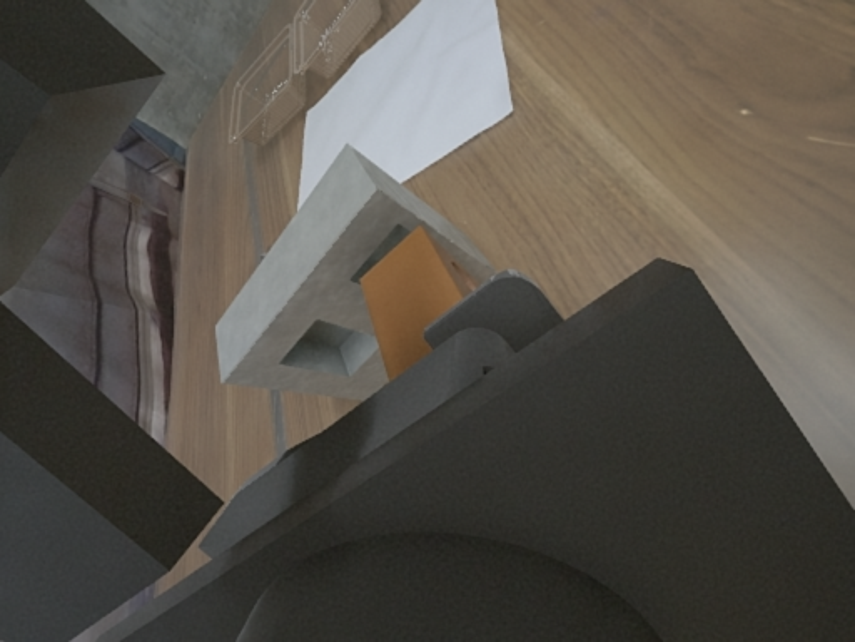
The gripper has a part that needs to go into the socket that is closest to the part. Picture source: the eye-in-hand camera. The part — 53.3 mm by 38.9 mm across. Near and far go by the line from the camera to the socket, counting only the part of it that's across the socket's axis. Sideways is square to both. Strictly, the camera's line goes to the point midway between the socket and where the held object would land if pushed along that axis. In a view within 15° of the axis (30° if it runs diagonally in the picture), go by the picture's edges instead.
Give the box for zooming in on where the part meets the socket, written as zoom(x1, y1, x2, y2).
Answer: zoom(270, 120, 500, 350)
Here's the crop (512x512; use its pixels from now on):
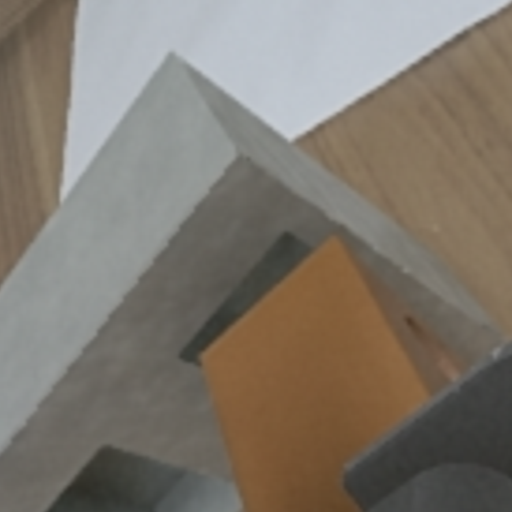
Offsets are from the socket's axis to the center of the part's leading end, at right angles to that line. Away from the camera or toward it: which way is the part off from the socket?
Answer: toward
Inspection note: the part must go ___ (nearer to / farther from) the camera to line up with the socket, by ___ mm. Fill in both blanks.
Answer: Farther from, 9.4 mm
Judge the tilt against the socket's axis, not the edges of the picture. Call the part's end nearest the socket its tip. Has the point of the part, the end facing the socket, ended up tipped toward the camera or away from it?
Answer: Away from it
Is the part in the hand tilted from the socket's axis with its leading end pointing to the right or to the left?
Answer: Right
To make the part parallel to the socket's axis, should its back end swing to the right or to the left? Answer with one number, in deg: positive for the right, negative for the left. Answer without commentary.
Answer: 4
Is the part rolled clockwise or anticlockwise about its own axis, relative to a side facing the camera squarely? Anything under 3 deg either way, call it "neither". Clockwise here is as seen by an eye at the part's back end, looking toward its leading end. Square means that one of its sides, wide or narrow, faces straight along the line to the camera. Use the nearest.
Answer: Anticlockwise
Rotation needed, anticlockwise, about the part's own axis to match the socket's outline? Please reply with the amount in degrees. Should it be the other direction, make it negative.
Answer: 7
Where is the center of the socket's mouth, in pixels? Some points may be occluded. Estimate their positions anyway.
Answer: [308, 337]
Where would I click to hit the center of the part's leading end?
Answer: [341, 360]
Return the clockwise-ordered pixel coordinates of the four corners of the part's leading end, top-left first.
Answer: [196, 354], [333, 229], [467, 365], [348, 462]
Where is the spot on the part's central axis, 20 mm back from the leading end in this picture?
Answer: [369, 416]
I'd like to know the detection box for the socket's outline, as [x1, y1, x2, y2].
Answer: [176, 229, 424, 420]
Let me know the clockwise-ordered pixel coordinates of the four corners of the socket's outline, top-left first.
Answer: [284, 229], [424, 320], [326, 420], [176, 357]
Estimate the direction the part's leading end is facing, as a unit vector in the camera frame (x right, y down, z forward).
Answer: [-0.30, -0.66, 0.69]
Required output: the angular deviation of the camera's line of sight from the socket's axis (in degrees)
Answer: 46 deg
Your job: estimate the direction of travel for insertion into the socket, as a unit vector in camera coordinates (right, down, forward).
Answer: [-0.41, -0.70, 0.58]
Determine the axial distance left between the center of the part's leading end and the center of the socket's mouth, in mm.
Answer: 20.4 mm
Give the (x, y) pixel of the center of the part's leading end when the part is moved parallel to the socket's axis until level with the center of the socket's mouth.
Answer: [307, 305]
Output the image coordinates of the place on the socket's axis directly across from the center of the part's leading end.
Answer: [340, 391]
